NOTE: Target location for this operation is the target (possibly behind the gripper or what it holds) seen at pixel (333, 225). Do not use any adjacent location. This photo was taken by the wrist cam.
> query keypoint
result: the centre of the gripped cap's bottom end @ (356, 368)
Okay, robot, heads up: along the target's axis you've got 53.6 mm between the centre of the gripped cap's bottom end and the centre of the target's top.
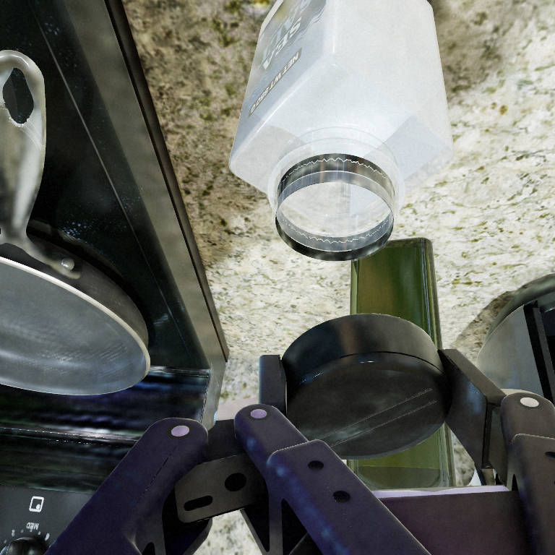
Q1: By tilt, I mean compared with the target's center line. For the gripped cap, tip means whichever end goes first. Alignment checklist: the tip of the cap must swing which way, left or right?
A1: right
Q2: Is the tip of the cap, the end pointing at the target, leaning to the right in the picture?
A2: No
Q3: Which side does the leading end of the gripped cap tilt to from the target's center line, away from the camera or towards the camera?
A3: away
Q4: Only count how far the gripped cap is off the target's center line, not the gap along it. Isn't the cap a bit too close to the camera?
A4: No
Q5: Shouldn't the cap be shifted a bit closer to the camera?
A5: Yes
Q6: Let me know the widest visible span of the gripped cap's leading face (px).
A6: 159
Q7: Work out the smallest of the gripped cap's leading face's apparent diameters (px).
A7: 100
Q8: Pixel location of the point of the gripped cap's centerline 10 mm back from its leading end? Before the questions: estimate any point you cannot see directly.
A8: (361, 392)
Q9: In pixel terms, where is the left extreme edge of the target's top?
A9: (271, 224)
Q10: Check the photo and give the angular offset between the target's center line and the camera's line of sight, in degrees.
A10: 48
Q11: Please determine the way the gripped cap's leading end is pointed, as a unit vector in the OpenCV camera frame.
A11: [-0.04, -0.64, 0.76]
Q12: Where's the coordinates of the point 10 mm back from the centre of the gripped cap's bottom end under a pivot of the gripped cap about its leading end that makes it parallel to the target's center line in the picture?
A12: (356, 396)
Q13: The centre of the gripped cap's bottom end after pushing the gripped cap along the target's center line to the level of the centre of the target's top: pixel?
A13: (358, 248)
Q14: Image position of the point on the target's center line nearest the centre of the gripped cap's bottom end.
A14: (327, 348)
